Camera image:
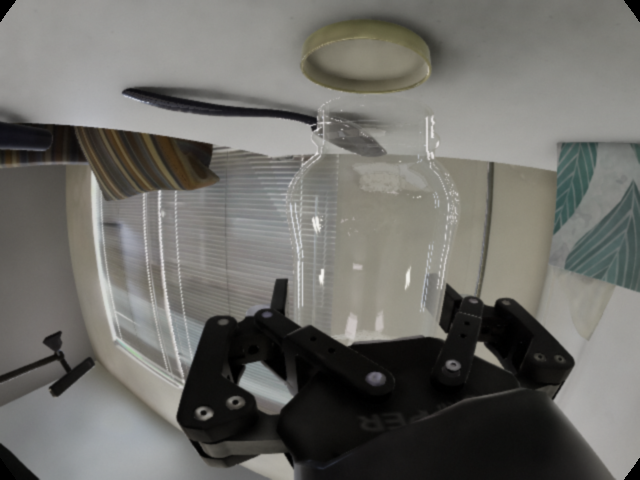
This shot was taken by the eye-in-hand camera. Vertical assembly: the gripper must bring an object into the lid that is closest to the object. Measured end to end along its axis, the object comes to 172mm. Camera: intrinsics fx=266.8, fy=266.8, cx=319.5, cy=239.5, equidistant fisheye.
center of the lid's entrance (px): (366, 71)
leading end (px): (375, 112)
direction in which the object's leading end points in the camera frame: [0.02, -0.98, -0.19]
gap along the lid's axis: 21.1 mm
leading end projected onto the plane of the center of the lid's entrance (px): (375, 75)
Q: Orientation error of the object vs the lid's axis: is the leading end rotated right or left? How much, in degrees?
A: 1 deg left
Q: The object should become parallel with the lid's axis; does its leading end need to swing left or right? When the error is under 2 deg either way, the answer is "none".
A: none
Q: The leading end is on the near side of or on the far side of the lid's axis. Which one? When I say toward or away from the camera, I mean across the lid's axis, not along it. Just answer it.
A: far side
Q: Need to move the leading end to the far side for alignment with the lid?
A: no
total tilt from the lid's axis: 1 deg
